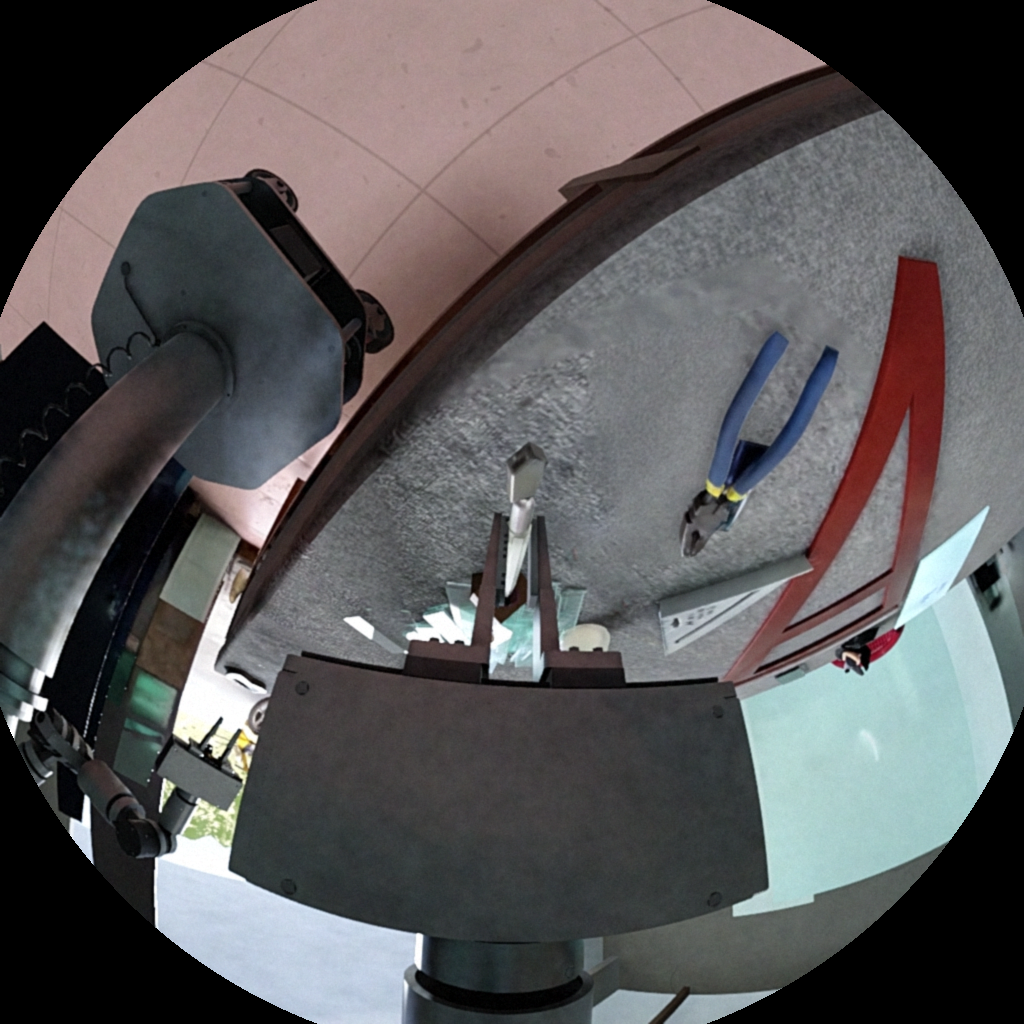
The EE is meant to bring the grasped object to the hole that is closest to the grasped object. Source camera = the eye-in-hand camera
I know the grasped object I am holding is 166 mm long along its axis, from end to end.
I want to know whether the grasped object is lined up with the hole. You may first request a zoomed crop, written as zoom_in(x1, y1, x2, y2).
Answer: zoom_in(460, 540, 560, 640)
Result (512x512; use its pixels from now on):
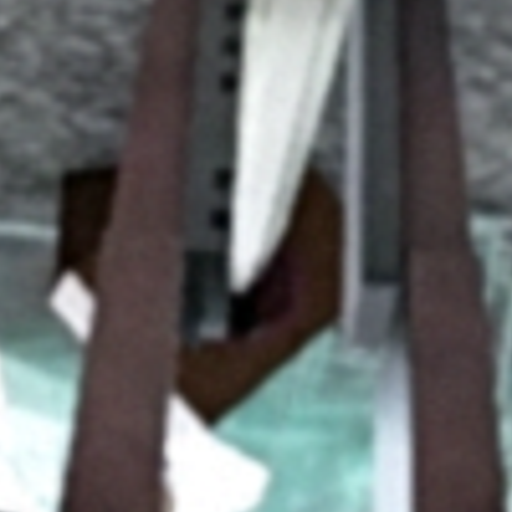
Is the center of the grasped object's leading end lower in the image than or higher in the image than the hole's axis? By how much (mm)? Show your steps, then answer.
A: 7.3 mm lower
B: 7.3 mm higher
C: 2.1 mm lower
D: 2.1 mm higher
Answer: Leading end at (233, 268), hole at (242, 284)
Gap along the axis ≈ 1.4 mm
Pushed straight in, it lands at (232, 269)
Its miss has a component of 14.5 px toward the top of the picture
Scale that way ≈ 7.02 px/mm
Offset = 14.5 / 7.02 = 2.1 mm
Answer: D
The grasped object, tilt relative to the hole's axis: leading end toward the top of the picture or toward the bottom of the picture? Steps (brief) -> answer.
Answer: Leading end at (233, 268)
50 mm back along its center line: (258, 153)
If it were straight, that would be at (293, 221)
The difference has a component of 68.1 px toward the top of the picture
At about 8.53 px/mm, that's 68.1 / 8.53 = 8.0 mm
Its tail end leans asin(8.0 / 50) = 9° that way, so its leading end points toward the bottom of the picture
Answer: Down
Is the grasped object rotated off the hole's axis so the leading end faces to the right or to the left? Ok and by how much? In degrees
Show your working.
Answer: Leading end at (233, 268)
50 mm back along its center line: (258, 153)
If it were straight, that would be at (293, 221)
The difference has a component of 34.6 px to the left
At about 8.56 px/mm, that's 34.6 / 8.56 = 4.0 mm
Its tail end leans asin(4.0 / 50) = 5° that way, so its leading end points to the right
Answer: Right, 5°
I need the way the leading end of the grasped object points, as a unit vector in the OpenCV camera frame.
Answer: [-0.07, 0.46, 0.88]
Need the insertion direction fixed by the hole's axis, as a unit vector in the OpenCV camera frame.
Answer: [-0.15, 0.31, 0.94]
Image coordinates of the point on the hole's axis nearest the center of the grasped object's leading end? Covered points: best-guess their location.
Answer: (243, 283)
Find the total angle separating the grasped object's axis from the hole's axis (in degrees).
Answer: 10°
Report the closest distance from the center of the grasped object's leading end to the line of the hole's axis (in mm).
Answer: 2.5 mm
